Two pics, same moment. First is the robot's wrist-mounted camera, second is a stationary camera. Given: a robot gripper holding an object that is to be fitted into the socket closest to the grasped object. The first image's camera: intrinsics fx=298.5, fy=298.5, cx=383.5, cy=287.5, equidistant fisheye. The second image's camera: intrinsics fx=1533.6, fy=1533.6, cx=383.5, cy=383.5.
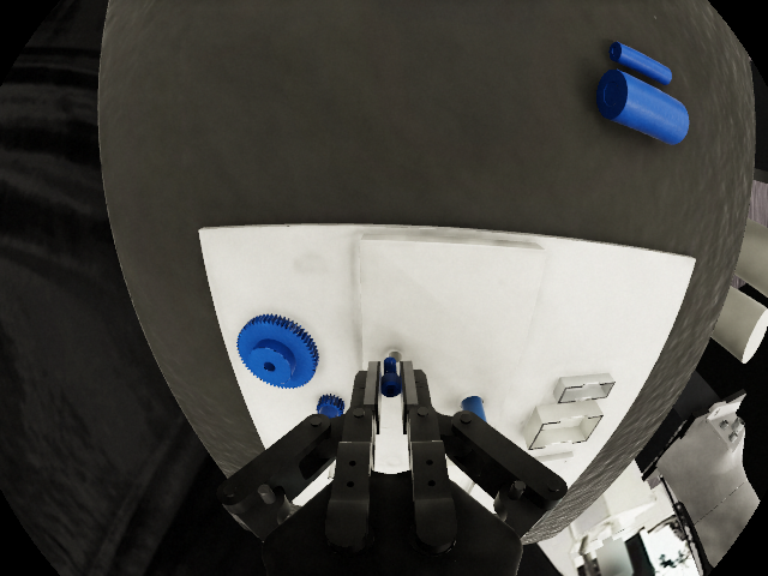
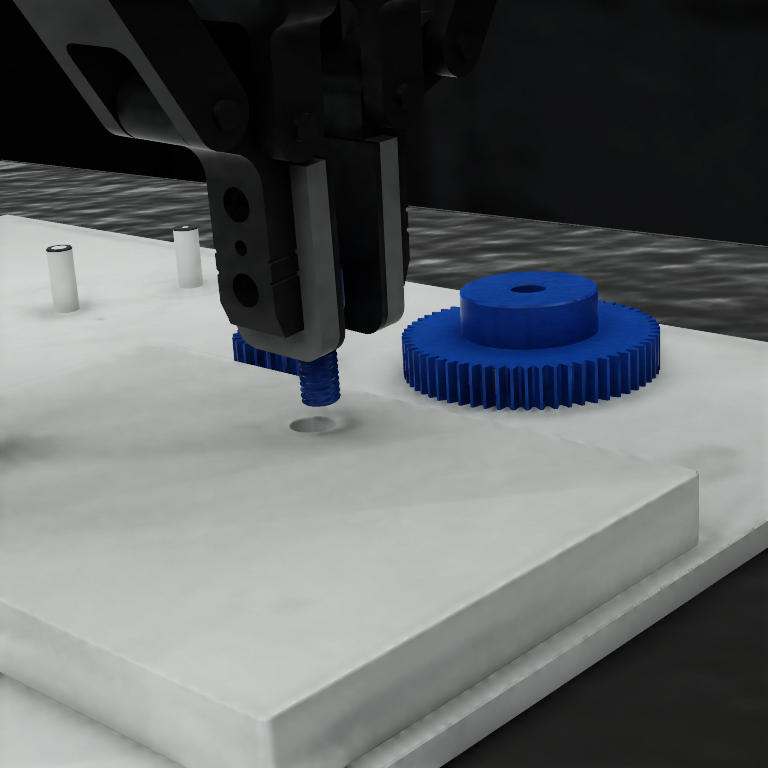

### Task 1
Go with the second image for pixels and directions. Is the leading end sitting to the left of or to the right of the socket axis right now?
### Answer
right

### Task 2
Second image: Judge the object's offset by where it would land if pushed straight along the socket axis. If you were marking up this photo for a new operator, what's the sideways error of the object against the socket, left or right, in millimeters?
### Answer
Right, 2 mm

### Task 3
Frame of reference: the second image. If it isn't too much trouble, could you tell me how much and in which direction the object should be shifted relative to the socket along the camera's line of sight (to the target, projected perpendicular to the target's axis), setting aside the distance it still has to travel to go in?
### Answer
2 mm toward the camera

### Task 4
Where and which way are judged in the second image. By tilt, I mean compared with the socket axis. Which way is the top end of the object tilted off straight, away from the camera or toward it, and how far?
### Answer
Toward the camera, 5.7 degrees

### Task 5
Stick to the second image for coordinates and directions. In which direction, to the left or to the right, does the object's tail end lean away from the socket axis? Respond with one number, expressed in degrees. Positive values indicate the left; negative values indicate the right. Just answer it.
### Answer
0.5
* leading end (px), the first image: (389, 361)
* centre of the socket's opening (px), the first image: (394, 357)
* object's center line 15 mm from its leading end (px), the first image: (390, 376)
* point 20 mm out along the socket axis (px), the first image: (393, 378)
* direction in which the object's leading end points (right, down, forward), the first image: [-0.01, -0.37, 0.93]
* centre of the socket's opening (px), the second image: (313, 423)
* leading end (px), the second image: (321, 398)
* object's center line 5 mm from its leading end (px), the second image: (319, 375)
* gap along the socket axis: 4 mm
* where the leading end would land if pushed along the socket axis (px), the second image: (322, 419)
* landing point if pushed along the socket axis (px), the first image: (390, 357)

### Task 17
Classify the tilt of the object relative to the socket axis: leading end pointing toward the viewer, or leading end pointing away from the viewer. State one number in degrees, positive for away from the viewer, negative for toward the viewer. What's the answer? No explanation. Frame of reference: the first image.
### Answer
3.9
